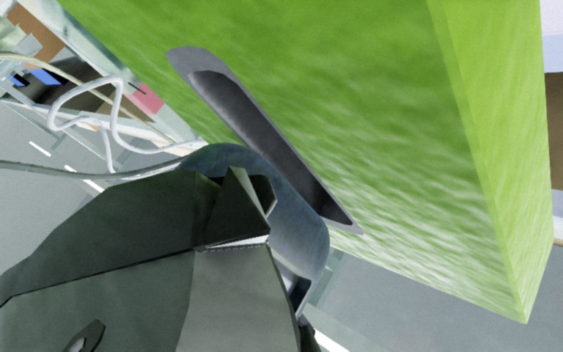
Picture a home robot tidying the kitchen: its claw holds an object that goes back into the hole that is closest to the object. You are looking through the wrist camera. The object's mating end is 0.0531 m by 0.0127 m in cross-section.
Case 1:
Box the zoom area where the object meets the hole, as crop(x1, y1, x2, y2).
crop(80, 0, 430, 350)
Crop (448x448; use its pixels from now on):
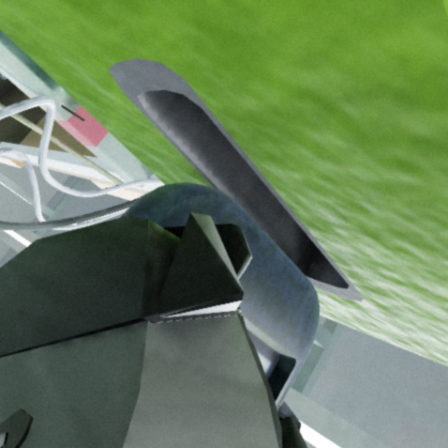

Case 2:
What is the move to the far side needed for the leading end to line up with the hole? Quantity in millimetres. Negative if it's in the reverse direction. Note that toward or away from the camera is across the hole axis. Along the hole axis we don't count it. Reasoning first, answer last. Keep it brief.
Leading end at (264, 239), hole at (259, 208)
Gap along the axis ≈ 0.7 mm
Pushed straight in, it lands at (266, 236)
Its miss has a component of 19.7 px to the far side
Scale that way ≈ 1.58 px/mm
Offset = 19.7 / 1.58 = 12.5 mm
Final answer: -12.5

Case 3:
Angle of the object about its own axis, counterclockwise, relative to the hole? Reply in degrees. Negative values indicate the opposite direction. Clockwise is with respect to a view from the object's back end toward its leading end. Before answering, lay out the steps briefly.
Across its leading end, its midline runs from (208, 179) to (307, 284)
Matched to the hole, that would run from (207, 178) to (308, 285)
So it's rolled about 1° clockwise
Final answer: -1

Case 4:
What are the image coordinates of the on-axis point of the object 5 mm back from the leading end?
(252, 259)

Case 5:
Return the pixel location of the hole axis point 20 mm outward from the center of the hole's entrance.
(198, 305)

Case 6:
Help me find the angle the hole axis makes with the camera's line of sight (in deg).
71
